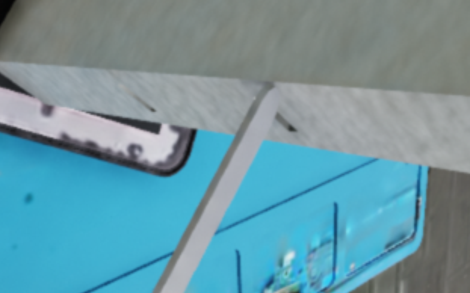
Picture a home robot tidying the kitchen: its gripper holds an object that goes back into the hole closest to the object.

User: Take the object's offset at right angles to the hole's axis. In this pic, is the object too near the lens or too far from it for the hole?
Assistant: Too near

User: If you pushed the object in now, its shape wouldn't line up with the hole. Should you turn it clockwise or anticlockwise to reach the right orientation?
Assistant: Turn it anticlockwise.
